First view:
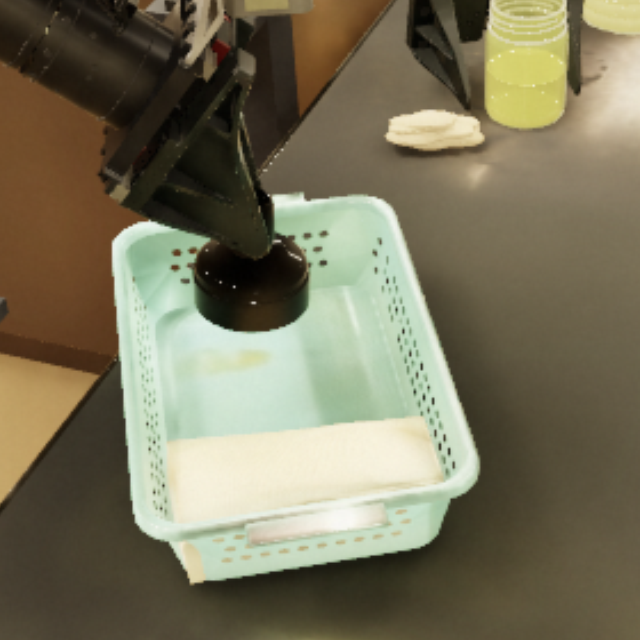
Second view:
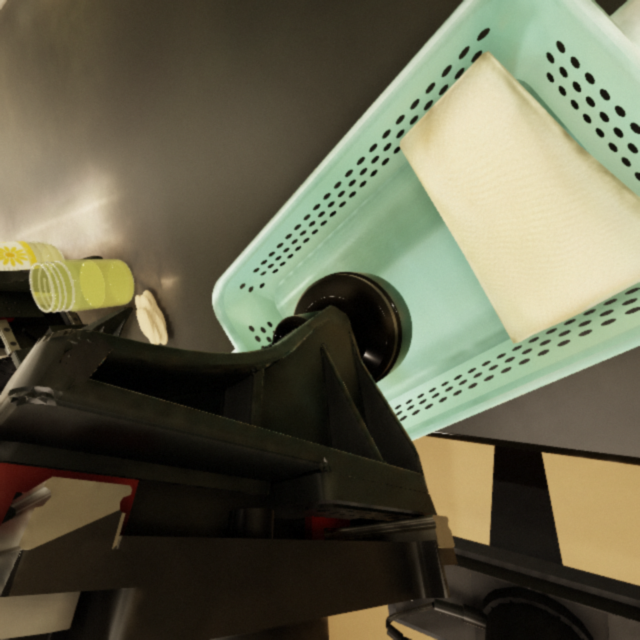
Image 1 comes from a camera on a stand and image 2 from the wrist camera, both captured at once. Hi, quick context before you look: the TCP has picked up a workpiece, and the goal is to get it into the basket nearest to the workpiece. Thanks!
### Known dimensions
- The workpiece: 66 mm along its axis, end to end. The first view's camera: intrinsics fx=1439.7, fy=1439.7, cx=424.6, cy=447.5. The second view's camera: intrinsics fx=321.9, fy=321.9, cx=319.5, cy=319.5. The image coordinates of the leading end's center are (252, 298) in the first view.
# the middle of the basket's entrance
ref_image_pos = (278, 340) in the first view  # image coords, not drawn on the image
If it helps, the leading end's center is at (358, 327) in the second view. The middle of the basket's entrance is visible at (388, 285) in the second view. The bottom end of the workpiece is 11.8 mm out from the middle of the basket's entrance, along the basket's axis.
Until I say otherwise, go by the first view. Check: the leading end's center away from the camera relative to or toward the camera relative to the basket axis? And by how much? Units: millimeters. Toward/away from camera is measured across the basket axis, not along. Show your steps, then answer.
The first view: leading end at (252, 298), basket at (278, 340)
The second view: leading end at (358, 327), basket at (388, 285)
Let g be the gap along the axis, d the offset away from the first view's camera, and s the offset to the right in the first view
s ≈ -12.4 mm
In the first view it looks 25.2 mm out along the axis: 0.78 g + 0.62 d + 0.01 s = 25.2
In the second view it looks 23.1 mm out along the axis: 0.31 g + 0.9 d + 0.31 s = 23.1
Solving: g = 11.9 mm, d = 25.8 mm
Answer: away, 25.8 mm
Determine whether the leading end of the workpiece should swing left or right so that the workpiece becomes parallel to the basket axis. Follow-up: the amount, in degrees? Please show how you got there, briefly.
Leading end at (252, 298)
20 mm back along its center line: (251, 269)
If it were straight, that would be at (248, 269)
The difference has a component of 2.6 px right
At about 1.79 px/mm, that's 2.6 / 1.79 = 1.5 mm
Its tail end leans asin(1.5 / 20) = 4° that way, so its leading end points left
Answer: right, 4 degrees
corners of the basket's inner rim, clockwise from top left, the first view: (118, 228), (381, 195), (476, 478), (144, 529)
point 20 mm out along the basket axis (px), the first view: (275, 312)
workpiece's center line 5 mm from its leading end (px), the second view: (354, 328)
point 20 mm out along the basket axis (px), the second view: (377, 288)
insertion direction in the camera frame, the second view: [0.49, -0.17, 0.85]
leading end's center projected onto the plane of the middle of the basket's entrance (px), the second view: (365, 323)
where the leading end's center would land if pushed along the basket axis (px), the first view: (254, 314)
